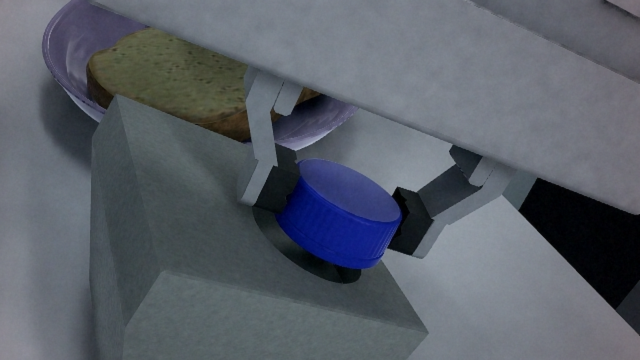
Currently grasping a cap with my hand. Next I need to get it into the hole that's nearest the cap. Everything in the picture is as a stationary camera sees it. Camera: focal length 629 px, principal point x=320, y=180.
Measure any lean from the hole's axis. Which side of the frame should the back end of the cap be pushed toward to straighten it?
Right

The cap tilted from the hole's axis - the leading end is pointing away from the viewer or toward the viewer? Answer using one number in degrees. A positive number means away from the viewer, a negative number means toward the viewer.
+4
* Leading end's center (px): x=327, y=231
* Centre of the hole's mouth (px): x=308, y=237
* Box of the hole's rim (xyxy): [252, 196, 361, 283]
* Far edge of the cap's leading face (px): x=341, y=211
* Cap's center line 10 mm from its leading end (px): x=340, y=208
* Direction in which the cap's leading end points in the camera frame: [-0.42, 0.82, 0.38]
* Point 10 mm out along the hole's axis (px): x=324, y=215
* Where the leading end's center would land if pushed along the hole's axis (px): x=317, y=245
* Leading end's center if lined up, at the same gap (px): x=318, y=224
